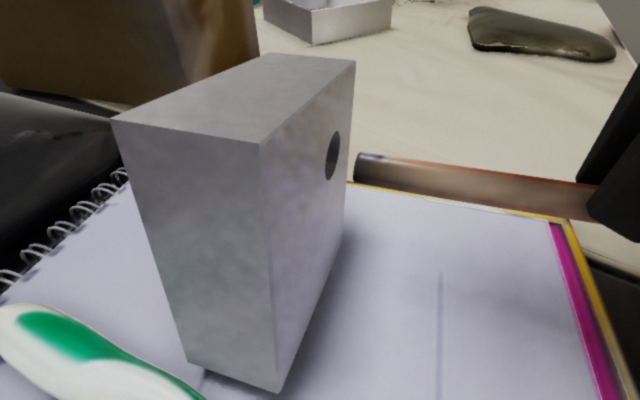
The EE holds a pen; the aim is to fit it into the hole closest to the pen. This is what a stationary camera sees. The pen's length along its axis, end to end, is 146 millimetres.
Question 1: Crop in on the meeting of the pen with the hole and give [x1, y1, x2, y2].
[290, 80, 480, 270]
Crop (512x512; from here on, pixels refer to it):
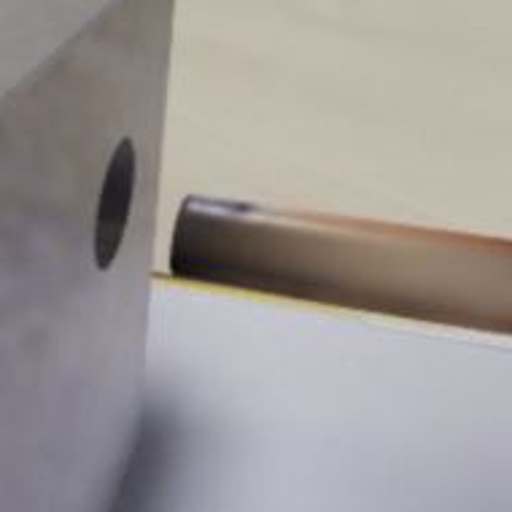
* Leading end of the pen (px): (180, 234)
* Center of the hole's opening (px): (115, 204)
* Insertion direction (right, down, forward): [-0.95, -0.19, 0.24]
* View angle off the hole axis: 77°
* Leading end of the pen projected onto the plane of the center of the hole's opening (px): (119, 224)
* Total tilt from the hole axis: 2°
